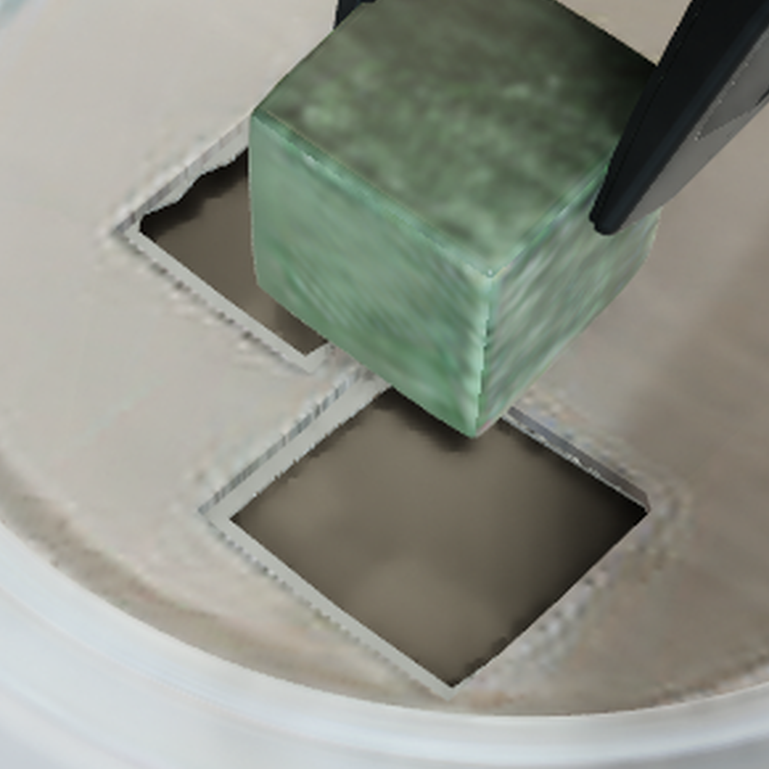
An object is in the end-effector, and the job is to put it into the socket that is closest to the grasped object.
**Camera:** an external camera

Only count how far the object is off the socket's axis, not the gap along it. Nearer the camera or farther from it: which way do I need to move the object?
Nearer the camera.
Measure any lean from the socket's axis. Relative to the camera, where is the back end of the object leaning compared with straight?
Toward the camera
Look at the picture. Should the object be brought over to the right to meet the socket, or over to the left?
left
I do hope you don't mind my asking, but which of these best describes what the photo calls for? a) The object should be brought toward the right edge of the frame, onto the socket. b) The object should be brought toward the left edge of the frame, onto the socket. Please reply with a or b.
b
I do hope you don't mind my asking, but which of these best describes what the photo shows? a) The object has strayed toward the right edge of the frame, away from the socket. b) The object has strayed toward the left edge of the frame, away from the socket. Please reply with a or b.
a
